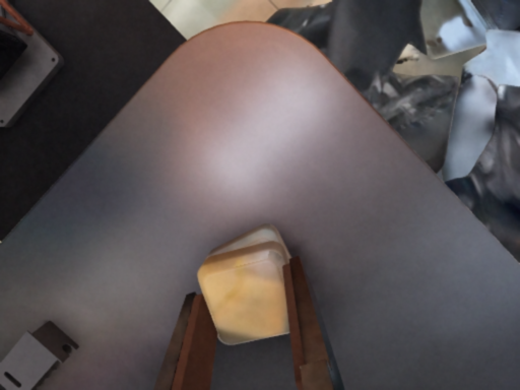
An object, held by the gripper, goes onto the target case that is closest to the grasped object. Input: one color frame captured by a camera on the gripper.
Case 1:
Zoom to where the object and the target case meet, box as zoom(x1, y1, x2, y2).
zoom(190, 190, 370, 370)
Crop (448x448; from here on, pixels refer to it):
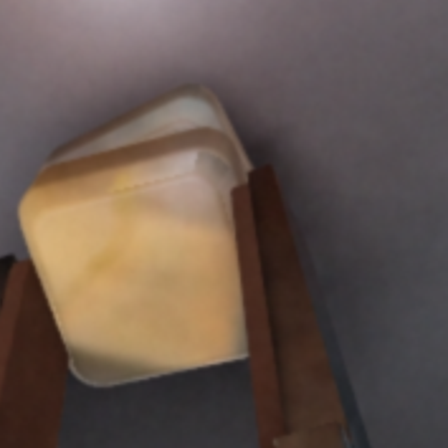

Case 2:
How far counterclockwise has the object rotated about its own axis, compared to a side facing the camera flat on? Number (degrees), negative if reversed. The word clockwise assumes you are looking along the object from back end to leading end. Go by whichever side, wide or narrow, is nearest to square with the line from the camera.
31

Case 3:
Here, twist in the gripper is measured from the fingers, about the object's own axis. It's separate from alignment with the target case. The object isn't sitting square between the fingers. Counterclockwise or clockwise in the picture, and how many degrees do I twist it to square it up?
Counterclockwise, 5°

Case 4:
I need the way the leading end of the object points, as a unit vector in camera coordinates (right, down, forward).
[0.10, -0.16, 0.98]

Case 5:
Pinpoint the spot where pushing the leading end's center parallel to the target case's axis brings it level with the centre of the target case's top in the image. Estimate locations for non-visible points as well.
(156, 239)

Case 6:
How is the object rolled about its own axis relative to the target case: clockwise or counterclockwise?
clockwise

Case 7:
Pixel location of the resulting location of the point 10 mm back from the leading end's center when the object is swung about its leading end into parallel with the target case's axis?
(149, 269)

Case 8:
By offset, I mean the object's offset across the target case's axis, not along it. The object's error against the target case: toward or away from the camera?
Away

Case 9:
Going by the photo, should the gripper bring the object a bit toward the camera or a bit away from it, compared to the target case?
A bit toward the camera, 1.7 mm.

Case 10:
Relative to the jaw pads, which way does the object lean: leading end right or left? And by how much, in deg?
0°

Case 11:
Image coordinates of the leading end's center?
(156, 241)

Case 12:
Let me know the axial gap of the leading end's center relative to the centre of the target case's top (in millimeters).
0.9 mm

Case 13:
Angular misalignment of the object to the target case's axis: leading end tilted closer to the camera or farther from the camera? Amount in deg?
closer, 2°

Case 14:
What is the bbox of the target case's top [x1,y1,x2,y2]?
[31, 106, 282, 345]

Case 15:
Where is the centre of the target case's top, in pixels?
(156, 228)

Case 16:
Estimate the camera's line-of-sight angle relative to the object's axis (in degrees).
26°

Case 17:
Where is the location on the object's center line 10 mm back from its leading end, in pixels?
(148, 271)

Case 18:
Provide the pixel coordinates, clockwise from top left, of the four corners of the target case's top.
(31, 186), (195, 106), (282, 271), (118, 345)
